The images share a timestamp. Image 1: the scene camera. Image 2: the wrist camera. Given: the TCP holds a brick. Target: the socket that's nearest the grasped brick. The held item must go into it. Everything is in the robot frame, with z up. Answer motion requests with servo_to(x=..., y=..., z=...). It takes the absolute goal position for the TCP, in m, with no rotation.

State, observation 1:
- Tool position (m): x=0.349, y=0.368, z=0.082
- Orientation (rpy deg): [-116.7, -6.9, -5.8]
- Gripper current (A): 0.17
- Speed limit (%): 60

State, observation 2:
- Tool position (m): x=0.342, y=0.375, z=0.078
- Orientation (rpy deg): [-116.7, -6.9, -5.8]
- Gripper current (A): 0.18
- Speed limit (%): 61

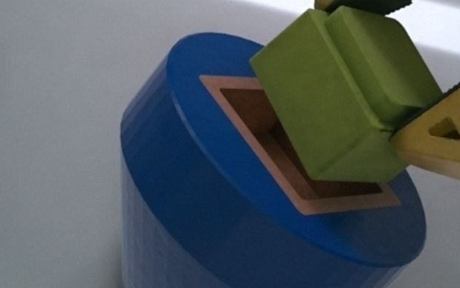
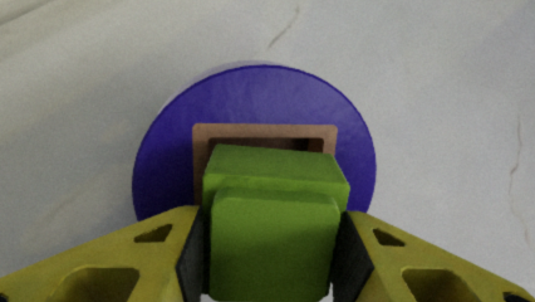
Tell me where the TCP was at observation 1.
x=0.349, y=0.368, z=0.082
